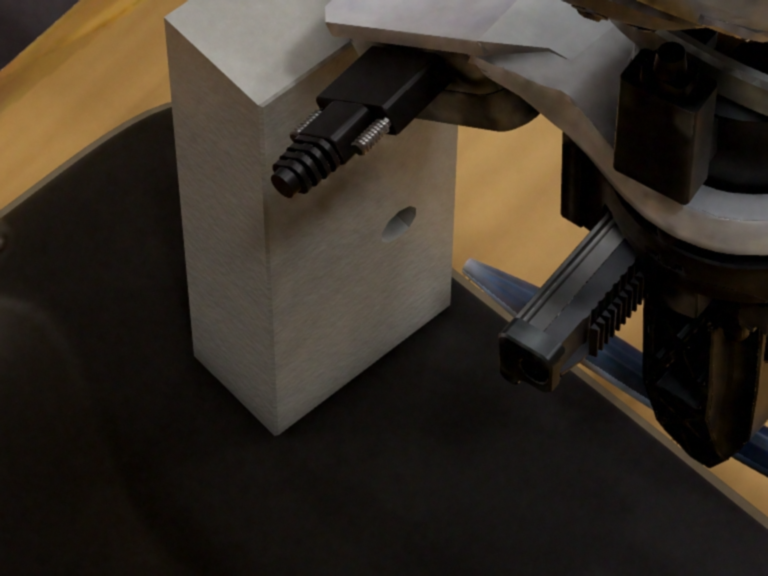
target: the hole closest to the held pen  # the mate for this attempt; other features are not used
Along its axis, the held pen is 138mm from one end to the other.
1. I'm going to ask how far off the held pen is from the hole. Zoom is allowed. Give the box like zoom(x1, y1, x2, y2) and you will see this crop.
zoom(350, 110, 590, 350)
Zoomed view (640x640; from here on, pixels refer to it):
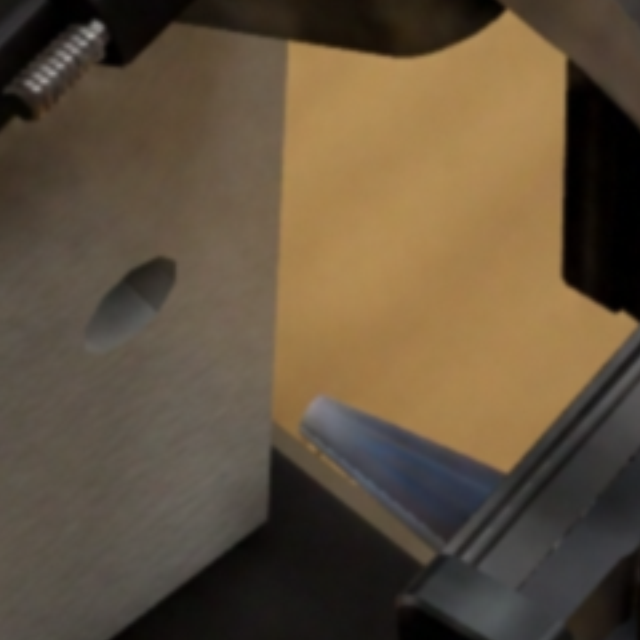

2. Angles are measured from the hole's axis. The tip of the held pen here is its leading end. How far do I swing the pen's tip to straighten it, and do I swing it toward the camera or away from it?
3°, away from the camera

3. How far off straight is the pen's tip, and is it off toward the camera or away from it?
3°, toward the camera
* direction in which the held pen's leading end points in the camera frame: [-0.80, -0.49, 0.35]
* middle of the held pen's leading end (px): [311, 414]
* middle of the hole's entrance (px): [130, 305]

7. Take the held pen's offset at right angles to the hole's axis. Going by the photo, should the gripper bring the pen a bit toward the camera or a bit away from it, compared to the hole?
A bit away from the camera, 4.8 mm.

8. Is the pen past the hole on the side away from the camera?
No
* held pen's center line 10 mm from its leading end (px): [407, 472]
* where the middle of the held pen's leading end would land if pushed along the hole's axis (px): [143, 258]
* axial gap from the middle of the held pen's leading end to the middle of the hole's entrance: 21.5 mm
